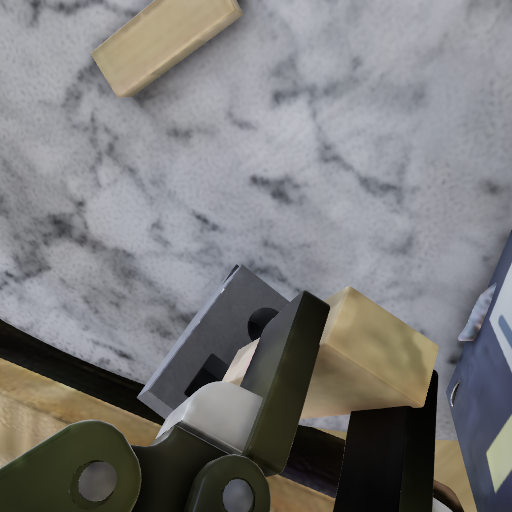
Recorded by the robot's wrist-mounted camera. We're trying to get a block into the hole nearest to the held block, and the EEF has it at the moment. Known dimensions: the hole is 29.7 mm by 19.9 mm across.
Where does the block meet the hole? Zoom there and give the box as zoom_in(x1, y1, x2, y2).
zoom_in(140, 232, 420, 512)
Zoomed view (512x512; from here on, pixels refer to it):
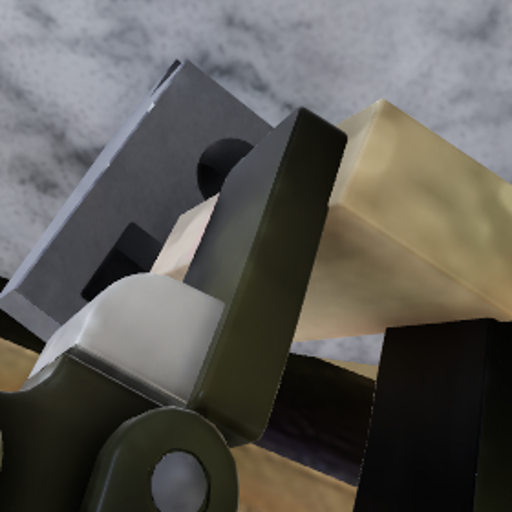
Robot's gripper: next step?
Roll the block 5.2 degrees clockwise, as seen from its tail end. Move the block 2.9 mm toward the viewer. Then slide it straight in.
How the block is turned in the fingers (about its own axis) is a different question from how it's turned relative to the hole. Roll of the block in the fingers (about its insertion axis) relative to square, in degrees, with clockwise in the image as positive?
1.7°
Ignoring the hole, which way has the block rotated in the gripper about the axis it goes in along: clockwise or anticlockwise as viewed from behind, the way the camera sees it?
clockwise
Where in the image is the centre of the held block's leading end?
(215, 280)
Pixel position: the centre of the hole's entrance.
(158, 297)
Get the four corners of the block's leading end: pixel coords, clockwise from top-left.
(180, 214), (281, 279), (251, 348), (144, 281)
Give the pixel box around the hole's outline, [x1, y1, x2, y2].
[79, 220, 232, 377]
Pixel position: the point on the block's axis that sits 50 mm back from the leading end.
(343, 239)
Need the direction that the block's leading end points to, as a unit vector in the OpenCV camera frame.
[-0.35, 0.37, 0.86]
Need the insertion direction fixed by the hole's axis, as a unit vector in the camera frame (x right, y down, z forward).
[-0.36, 0.37, 0.85]
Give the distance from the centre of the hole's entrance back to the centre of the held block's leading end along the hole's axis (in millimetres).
27.1 mm
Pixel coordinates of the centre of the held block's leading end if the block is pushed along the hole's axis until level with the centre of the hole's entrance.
(170, 293)
